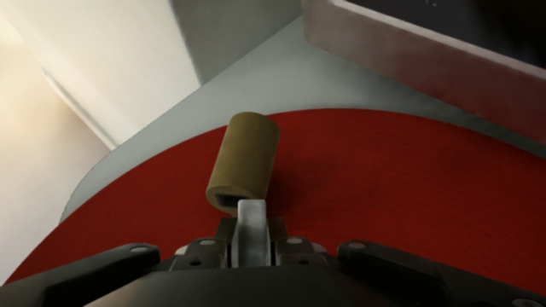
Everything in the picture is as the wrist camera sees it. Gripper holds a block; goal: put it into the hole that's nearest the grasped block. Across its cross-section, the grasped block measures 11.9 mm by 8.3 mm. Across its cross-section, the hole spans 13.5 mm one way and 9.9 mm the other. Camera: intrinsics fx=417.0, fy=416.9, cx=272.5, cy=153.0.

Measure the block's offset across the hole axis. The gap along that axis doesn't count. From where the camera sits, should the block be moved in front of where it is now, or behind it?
behind

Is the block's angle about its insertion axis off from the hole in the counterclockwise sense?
No.

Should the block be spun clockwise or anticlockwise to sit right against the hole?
anticlockwise

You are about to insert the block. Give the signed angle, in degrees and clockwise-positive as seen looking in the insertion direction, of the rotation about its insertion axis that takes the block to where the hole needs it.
-11°

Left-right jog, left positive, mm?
7.7 mm

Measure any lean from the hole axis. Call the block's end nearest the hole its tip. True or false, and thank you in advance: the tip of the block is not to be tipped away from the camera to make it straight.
False

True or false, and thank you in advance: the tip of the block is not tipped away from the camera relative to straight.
True

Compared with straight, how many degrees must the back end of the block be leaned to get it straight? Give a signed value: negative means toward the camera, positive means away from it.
-5°

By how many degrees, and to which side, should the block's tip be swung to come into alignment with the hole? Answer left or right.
13 degrees, right

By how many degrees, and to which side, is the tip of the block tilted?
13° to the left
